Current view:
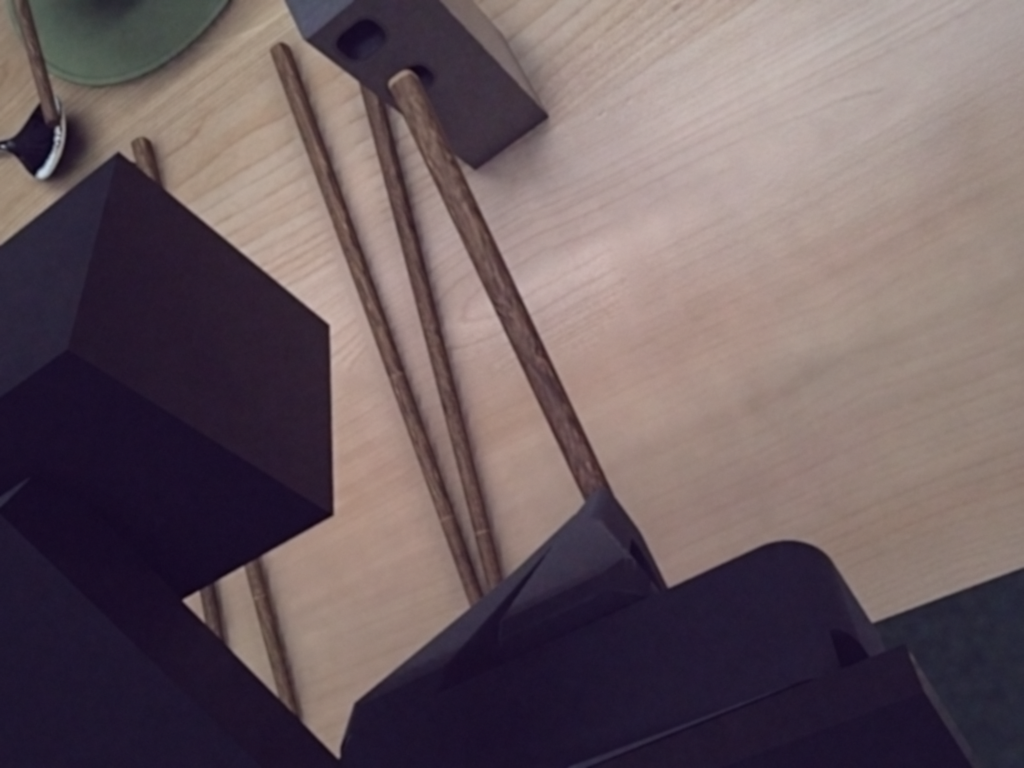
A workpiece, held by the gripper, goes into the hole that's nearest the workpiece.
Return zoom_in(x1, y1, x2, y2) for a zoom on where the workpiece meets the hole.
zoom_in(270, 0, 470, 200)
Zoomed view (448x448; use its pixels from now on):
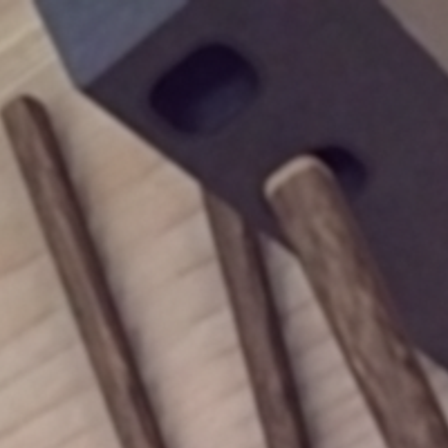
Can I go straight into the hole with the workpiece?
Not yet. Move the workpiece 4.8 mm left. Then slide it straight in.
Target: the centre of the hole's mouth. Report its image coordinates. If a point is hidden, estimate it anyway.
(204, 89)
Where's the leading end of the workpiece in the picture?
(297, 179)
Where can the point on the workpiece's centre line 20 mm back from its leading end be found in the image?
(360, 315)
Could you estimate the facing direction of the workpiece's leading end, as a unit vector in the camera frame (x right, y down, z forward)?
[-0.39, -0.86, 0.32]
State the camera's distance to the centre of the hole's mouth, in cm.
26.3 cm
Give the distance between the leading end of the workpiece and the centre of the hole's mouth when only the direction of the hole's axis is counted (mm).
16.9
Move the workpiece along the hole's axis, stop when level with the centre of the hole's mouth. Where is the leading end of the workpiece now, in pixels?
(241, 71)
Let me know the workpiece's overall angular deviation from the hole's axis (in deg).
2
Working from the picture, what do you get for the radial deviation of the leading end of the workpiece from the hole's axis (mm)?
4.8
